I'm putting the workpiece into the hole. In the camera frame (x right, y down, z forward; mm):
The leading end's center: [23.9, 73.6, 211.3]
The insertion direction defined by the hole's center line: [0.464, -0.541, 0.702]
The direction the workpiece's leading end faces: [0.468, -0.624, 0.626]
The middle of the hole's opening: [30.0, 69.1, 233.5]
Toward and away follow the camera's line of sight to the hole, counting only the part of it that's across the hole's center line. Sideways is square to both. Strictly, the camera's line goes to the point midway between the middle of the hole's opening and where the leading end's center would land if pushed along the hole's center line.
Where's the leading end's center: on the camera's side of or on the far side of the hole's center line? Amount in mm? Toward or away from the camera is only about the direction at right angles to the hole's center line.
10.7 mm to the camera's side
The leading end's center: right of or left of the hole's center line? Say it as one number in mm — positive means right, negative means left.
2.0
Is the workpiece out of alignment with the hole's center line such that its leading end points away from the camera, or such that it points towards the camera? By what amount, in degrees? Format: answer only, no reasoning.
6.4° towards
